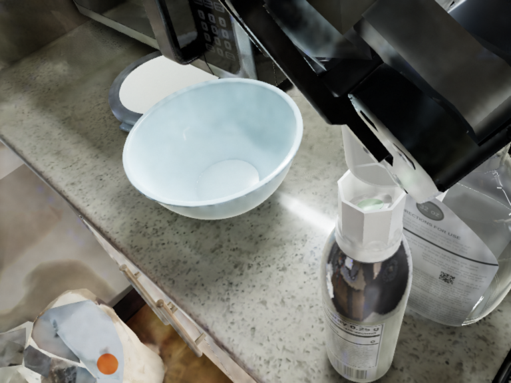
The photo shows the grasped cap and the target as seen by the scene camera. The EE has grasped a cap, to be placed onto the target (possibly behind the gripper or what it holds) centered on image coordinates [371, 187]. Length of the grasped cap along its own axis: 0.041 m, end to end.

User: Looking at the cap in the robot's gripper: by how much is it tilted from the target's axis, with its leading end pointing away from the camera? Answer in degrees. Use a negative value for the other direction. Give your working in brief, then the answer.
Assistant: Leading end at (388, 152)
10 mm back along its center line: (387, 137)
If it were straight, that would be at (389, 134)
The difference has a component of 2.3 px closer to the camera
At about 1.71 px/mm, that's 2.3 / 1.71 = 1.3 mm
Its tail end leans asin(1.3 / 10) = 7° that way, so its leading end points farther from the camera
So: +7
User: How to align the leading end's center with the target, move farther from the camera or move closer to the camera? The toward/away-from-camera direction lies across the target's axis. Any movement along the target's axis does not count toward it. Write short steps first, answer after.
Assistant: Leading end at (388, 152), target at (371, 187)
Gap along the axis ≈ 14.8 mm
Pushed straight on, it lands at (385, 175)
Its miss has a component of 12.8 px farther from the camera
Scale that way ≈ 1.69 px/mm
Offset = 12.8 / 1.69 = 7.6 mm
So: closer
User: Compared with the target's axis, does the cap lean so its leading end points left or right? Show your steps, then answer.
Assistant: Leading end at (388, 152)
10 mm back along its center line: (387, 137)
If it were straight, that would be at (389, 134)
The difference has a component of 2.3 px left
At about 2.58 px/mm, that's 2.3 / 2.58 = 0.9 mm
Its tail end leans asin(0.9 / 10) = 5° that way, so its leading end points right
So: right
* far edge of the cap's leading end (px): (390, 119)
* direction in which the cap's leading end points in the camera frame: [0.28, 0.53, 0.80]
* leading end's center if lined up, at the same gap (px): (372, 164)
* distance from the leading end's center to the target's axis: 9.5 mm
